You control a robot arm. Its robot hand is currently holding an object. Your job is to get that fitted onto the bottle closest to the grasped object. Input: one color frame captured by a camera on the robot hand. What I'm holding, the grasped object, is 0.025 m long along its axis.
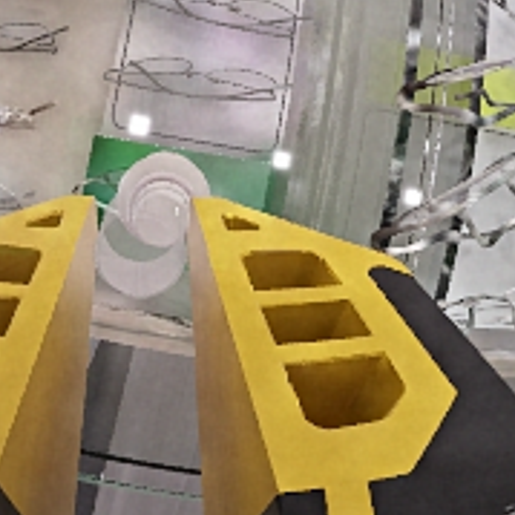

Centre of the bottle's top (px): (161, 220)
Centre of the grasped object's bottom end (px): (141, 224)
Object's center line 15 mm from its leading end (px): (140, 242)
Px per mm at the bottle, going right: 4.5
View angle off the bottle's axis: 8°
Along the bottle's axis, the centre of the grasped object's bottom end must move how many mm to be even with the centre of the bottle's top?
Unclear when looking along the axis: about 4 to 18 mm. A look from the side would help.
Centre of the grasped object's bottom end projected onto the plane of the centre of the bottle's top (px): (143, 220)
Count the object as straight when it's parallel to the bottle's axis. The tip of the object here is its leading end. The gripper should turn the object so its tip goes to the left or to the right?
So the tip goes to the right.
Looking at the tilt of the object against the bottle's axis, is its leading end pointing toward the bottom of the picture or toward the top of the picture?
Up
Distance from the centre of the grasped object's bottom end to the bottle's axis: 4 mm
